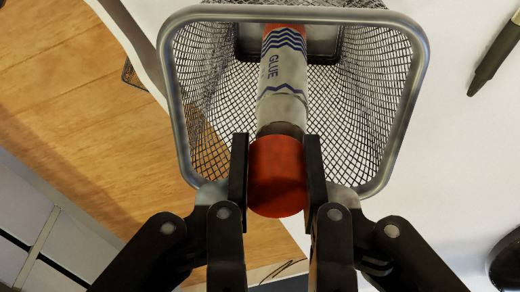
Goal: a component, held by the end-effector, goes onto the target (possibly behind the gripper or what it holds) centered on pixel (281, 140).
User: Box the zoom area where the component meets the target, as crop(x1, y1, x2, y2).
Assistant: crop(200, 80, 320, 200)
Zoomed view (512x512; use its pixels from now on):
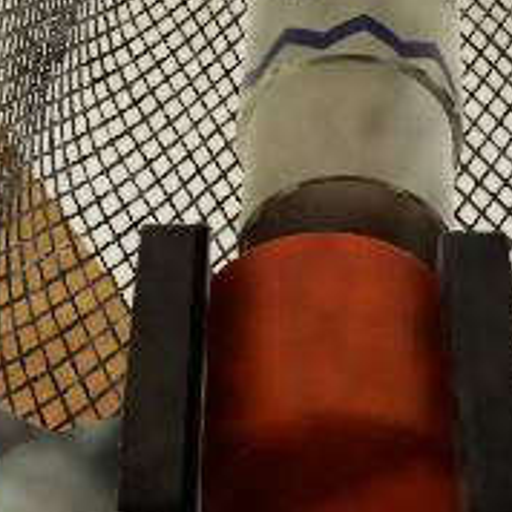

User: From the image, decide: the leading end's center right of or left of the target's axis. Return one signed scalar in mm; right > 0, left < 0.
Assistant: -2.0

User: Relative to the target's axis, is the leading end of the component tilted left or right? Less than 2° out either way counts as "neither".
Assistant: Left

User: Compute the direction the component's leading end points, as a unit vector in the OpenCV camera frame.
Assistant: [0.01, -0.70, 0.71]

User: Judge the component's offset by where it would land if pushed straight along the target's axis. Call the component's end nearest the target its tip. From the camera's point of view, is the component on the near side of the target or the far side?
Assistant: The far side.

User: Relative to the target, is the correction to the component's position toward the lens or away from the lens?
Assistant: Toward the lens

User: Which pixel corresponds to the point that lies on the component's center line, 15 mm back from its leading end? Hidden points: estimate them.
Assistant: [326, 435]

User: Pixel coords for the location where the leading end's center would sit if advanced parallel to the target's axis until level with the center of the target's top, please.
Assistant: [326, 263]

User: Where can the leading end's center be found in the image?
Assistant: [323, 325]

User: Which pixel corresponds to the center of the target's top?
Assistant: [345, 258]
